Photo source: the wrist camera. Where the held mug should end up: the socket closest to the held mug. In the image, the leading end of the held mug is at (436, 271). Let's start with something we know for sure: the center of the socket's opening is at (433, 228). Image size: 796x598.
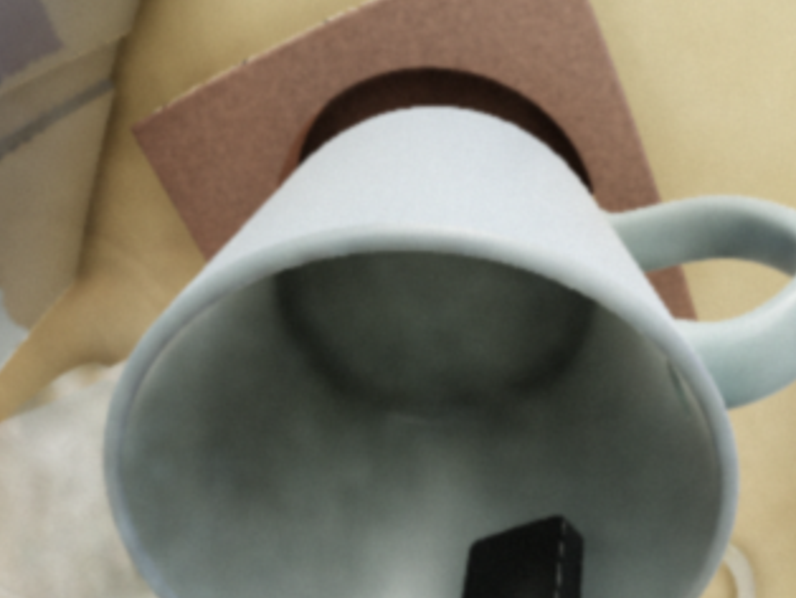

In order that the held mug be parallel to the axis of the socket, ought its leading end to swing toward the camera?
yes
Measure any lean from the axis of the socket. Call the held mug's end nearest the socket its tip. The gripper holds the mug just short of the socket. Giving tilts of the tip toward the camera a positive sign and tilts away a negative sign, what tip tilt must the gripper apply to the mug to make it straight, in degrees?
+3°
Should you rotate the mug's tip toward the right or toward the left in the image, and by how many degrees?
Toward the right, 4°
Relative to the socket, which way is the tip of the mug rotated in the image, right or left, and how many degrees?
Left, 4 degrees
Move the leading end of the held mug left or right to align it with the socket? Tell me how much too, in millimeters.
left, 3.8 mm
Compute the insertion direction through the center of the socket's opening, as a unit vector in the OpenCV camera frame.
[0.10, -0.55, 0.83]
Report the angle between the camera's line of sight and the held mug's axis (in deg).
24°
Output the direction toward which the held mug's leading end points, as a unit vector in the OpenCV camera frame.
[0.02, -0.52, 0.85]
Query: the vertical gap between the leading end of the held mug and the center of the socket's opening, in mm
24.7 mm
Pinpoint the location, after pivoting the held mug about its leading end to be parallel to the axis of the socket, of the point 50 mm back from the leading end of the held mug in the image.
(402, 395)
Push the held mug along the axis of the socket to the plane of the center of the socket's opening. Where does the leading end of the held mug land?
(448, 229)
